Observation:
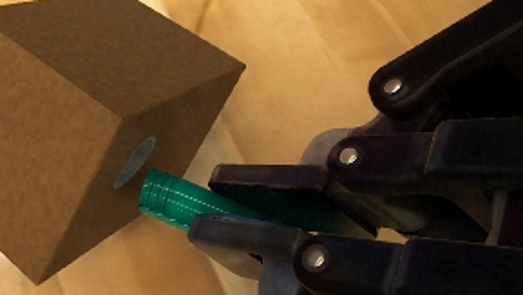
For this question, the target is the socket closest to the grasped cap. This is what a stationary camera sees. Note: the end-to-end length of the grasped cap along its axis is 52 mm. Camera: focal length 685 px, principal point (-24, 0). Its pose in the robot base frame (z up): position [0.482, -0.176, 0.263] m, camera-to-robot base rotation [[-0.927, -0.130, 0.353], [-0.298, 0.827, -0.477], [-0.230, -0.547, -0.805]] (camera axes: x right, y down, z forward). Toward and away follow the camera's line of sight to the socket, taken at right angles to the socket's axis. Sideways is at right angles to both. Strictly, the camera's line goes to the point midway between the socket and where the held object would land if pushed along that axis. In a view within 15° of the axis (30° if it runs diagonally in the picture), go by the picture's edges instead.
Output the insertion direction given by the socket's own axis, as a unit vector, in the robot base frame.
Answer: [0.89, -0.45, 0.00]

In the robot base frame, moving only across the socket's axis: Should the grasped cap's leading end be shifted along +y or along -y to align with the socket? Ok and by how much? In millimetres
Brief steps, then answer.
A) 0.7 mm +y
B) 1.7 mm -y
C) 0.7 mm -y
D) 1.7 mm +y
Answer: Move toward the bottom of the picture ≈ -4.1 mm, along [0.44, 0.87, -0.25]
Move to the far side ≈ -8.6 mm, along [-0.11, -0.22, -0.97]
y: -4.1 × 0.87 + -8.6 × -0.22 = -1.7 mm
Answer: B

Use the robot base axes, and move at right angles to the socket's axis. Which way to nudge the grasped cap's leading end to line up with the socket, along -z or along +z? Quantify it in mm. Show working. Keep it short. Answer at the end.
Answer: Move toward the bottom of the picture ≈ -4.1 mm, along [0.44, 0.87, -0.25]
Move to the far side ≈ -8.6 mm, along [-0.11, -0.22, -0.97]
z: -4.1 × -0.25 + -8.6 × -0.97 = 9.4 mm
Answer: +z, 9.4 mm

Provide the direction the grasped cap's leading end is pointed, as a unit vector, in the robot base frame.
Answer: [0.98, -0.19, -0.05]

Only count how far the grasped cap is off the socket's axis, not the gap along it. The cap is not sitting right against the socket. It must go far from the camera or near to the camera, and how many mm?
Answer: Near to the camera, by 8.6 mm.

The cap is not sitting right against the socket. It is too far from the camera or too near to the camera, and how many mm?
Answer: Too far from the camera, by 8.6 mm.

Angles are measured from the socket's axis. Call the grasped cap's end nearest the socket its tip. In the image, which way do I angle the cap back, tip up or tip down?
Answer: Tip up

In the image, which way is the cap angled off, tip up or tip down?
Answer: Tip down
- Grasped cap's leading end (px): (145, 188)
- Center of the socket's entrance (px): (134, 163)
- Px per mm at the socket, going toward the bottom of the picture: 3.5
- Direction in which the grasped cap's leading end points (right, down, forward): [-0.84, -0.26, 0.48]
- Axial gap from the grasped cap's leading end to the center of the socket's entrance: 4.6 mm
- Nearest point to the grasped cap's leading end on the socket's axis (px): (148, 173)
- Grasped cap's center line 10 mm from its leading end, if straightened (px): (174, 211)
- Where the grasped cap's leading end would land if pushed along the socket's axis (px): (132, 179)
